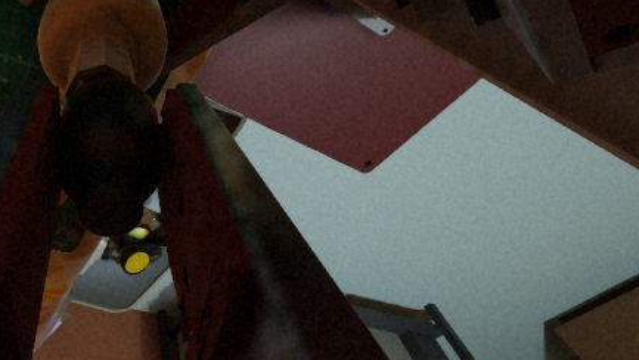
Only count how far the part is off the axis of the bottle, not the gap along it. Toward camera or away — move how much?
3 mm toward the camera.

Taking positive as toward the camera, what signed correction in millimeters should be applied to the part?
+3 mm

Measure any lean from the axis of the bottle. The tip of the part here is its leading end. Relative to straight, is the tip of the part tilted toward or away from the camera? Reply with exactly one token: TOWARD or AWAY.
AWAY

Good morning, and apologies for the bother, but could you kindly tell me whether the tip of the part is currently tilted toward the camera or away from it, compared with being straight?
Away

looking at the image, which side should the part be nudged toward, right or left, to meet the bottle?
left
